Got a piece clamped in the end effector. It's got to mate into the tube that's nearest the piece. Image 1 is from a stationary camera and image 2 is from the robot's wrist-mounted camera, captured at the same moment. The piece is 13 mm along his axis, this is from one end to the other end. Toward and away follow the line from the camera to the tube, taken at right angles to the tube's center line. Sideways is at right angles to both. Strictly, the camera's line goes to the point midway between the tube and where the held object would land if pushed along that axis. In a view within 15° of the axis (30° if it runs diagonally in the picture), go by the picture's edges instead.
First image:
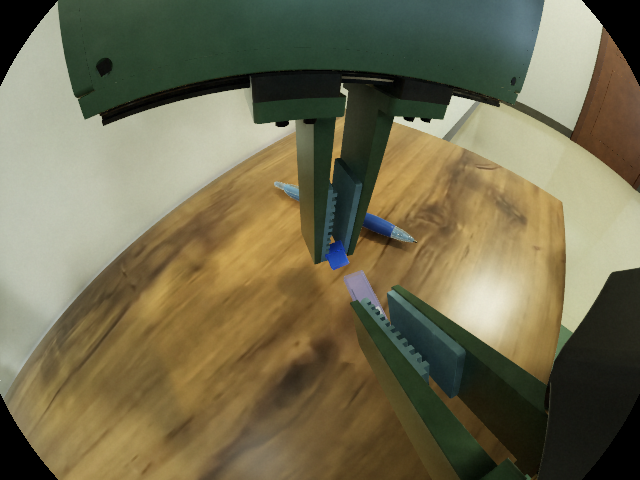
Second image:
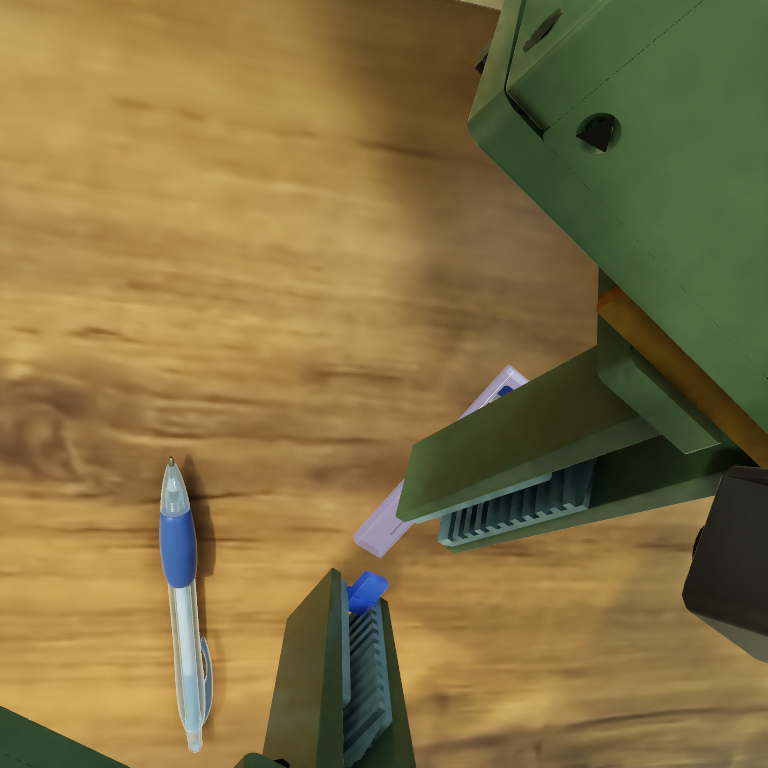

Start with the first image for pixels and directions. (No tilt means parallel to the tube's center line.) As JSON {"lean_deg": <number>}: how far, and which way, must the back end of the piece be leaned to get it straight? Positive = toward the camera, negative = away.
{"lean_deg": -5.7}

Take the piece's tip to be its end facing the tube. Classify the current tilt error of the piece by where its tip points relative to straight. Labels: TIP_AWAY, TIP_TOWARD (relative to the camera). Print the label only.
TIP_AWAY

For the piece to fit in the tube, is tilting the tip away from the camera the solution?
No

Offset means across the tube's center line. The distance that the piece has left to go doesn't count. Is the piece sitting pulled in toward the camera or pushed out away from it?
Pulled in toward the camera, 8 mm.

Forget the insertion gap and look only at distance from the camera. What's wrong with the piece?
Too close to the camera.

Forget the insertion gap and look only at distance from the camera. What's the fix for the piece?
Move it away from the camera.

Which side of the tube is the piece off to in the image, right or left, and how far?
Left, 4 mm
